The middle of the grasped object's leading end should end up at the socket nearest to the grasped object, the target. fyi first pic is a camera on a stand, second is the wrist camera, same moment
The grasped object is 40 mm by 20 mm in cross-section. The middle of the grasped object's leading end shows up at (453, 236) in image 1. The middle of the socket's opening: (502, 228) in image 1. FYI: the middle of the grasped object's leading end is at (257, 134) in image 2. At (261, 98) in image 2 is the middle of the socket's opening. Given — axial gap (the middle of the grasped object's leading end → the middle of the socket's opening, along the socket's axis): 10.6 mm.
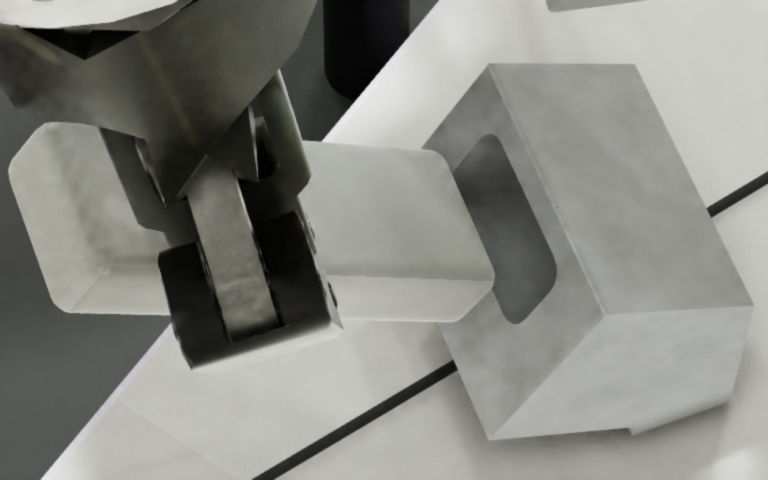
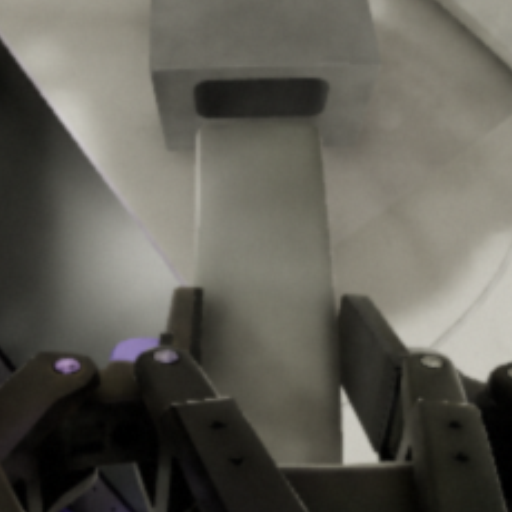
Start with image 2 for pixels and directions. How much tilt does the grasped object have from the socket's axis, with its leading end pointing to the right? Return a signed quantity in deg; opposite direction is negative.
0

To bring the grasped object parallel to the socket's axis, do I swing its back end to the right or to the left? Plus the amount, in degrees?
0 degrees

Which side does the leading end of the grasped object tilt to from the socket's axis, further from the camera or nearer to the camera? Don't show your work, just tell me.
Further

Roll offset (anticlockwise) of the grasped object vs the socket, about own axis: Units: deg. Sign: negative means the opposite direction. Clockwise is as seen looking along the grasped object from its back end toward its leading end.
0

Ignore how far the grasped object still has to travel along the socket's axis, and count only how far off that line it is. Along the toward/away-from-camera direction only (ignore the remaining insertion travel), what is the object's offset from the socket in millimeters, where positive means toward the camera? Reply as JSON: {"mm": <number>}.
{"mm": -4.8}

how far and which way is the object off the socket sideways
1.8 mm left

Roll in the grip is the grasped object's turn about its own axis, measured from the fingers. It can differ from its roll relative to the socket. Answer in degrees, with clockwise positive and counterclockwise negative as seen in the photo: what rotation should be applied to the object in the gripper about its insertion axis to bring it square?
+7°

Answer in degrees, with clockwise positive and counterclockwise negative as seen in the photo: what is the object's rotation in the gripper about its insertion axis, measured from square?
-7°
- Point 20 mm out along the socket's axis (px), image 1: (434, 231)
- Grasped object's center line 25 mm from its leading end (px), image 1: (372, 232)
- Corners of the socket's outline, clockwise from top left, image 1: (492, 123), (563, 277), (512, 333), (444, 182)
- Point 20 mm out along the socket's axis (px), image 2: (264, 152)
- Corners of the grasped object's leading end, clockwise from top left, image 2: (199, 119), (316, 118), (311, 148), (202, 150)
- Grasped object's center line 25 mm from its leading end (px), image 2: (261, 201)
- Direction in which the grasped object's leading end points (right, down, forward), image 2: [0.06, -0.90, 0.43]
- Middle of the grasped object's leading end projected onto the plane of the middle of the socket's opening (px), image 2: (256, 106)
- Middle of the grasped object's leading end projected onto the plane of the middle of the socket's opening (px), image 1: (489, 235)

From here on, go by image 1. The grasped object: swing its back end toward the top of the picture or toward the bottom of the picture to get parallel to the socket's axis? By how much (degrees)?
4 degrees down
